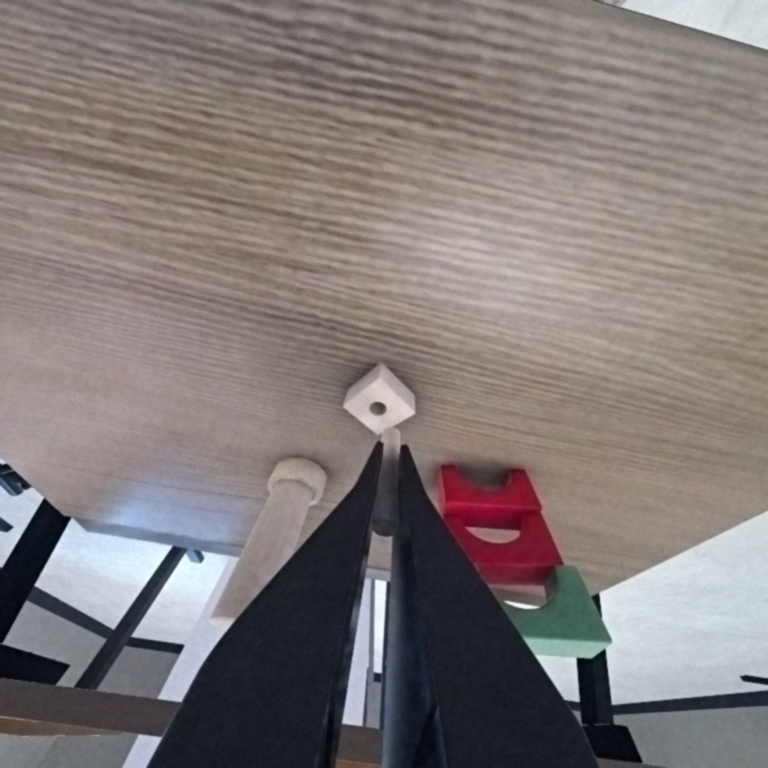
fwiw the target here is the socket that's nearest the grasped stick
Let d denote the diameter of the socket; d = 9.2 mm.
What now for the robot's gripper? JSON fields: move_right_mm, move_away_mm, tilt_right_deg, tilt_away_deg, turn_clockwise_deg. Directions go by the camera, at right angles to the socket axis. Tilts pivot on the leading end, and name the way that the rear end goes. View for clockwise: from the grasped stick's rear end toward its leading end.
{"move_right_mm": -8.4, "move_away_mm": -1.2, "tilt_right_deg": 0, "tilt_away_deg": 8, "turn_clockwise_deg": 0}
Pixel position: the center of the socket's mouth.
(377, 409)
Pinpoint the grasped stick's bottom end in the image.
(391, 434)
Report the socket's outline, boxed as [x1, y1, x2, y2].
[369, 402, 386, 415]
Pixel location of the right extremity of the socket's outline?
(386, 410)
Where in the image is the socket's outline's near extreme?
(378, 402)
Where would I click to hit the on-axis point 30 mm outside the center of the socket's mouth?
(371, 452)
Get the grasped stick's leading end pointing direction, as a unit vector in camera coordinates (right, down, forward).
[0.07, -0.45, 0.89]
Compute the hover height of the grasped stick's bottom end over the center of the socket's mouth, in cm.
1.6
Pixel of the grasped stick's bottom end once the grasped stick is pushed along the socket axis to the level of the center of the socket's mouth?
(392, 412)
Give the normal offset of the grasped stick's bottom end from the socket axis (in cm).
0.8
